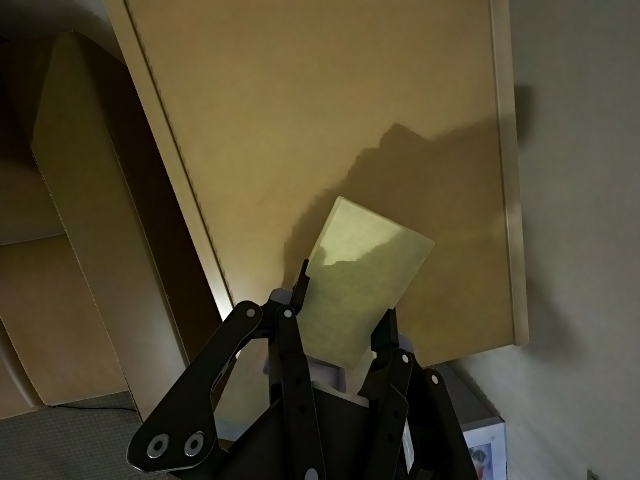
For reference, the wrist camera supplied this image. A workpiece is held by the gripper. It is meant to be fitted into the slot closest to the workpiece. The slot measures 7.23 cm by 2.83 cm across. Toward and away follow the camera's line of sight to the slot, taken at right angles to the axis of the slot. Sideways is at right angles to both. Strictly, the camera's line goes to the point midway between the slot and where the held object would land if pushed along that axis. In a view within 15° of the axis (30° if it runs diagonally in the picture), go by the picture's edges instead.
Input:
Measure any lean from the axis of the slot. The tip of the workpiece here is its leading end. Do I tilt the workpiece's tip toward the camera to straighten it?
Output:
No.

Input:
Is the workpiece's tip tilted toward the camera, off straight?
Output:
Yes.

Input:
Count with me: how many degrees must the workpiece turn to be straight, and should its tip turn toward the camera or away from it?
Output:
13 degrees, away from the camera.

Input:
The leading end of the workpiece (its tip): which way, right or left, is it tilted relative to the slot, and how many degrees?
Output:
Left, 2°

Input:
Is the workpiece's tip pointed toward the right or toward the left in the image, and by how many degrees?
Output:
Toward the left, 2°

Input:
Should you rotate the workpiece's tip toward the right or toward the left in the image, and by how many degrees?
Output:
Toward the right, 2°

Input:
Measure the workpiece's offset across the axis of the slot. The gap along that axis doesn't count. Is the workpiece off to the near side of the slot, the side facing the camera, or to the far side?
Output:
near

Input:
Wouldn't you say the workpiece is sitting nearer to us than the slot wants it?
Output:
Yes

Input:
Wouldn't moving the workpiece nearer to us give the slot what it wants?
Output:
No

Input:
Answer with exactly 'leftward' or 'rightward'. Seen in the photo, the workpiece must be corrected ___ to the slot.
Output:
rightward

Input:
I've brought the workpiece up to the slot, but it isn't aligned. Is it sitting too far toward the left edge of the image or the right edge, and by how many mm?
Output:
The left edge, 2 mm

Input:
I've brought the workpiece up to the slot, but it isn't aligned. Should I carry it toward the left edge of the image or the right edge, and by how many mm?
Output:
The right edge, 2 mm
